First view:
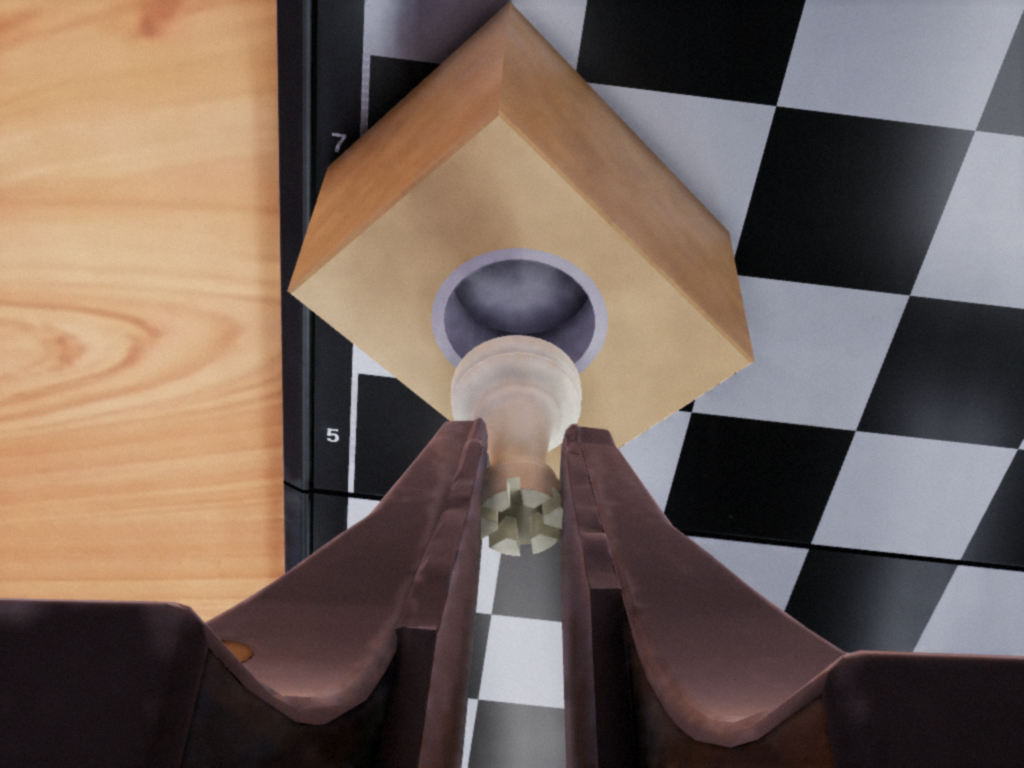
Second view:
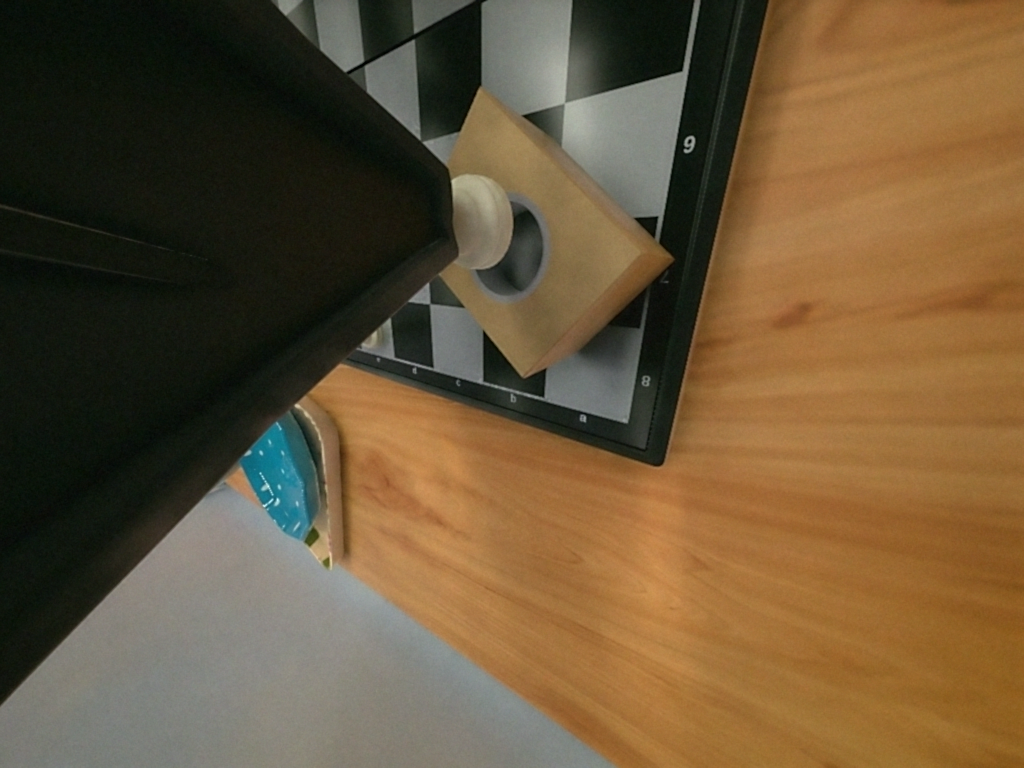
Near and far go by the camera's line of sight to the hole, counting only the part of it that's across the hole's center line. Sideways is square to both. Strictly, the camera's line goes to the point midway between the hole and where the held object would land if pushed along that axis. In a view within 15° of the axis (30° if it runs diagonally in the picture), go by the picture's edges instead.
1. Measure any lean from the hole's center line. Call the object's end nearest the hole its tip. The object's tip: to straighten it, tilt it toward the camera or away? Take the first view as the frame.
Toward, by 3°.
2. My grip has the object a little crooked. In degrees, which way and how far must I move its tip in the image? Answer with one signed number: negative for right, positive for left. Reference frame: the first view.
-3°
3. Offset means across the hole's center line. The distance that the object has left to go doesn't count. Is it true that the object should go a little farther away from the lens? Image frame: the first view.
No
